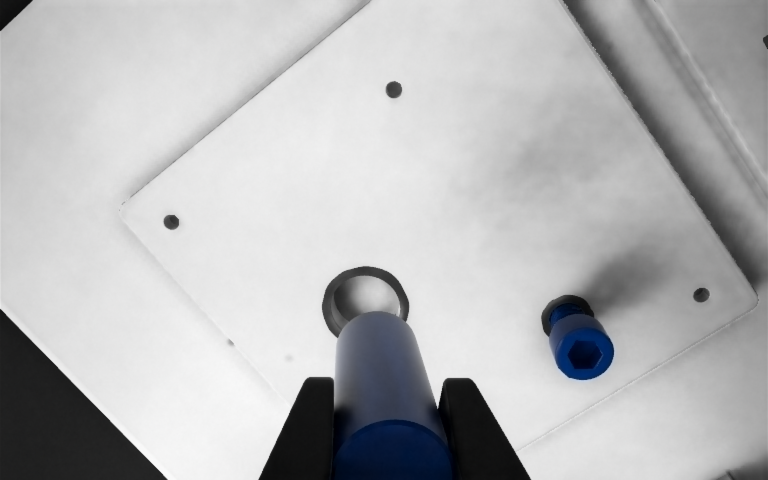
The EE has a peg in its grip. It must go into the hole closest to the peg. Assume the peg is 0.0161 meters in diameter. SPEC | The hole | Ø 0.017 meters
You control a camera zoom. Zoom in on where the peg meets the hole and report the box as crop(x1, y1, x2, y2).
crop(170, 130, 520, 480)
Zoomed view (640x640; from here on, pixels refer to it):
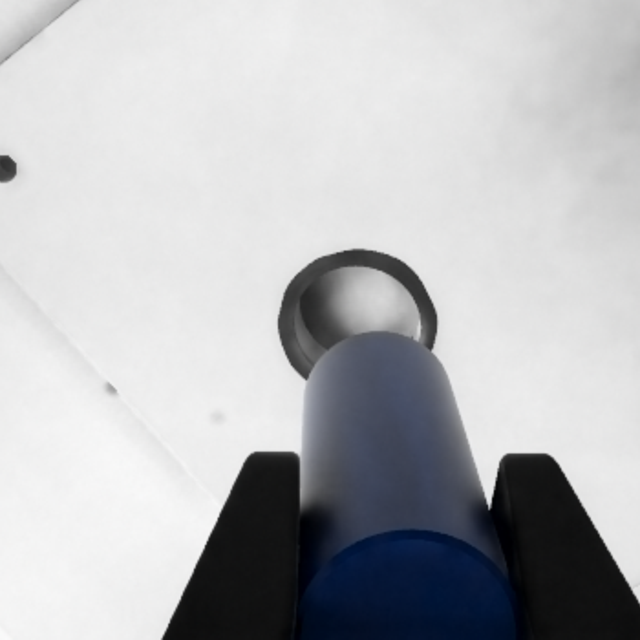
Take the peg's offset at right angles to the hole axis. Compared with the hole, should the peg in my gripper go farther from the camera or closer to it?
It should go farther from the camera.
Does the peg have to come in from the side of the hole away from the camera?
No
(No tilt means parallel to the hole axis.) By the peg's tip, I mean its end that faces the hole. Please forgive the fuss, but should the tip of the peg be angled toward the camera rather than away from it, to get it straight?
Yes
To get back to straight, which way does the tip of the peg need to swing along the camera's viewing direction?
Toward the camera
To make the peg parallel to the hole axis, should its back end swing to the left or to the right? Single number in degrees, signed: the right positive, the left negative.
-5
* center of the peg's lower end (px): [378, 402]
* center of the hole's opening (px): [357, 325]
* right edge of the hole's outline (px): [420, 335]
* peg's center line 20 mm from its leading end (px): [387, 475]
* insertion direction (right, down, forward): [0.05, -0.31, 0.95]
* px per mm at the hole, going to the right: 7.5
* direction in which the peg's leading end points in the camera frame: [-0.05, -0.18, 0.98]
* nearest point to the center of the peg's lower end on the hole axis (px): [335, 449]
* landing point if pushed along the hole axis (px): [392, 286]
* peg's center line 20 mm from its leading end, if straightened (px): [366, 500]
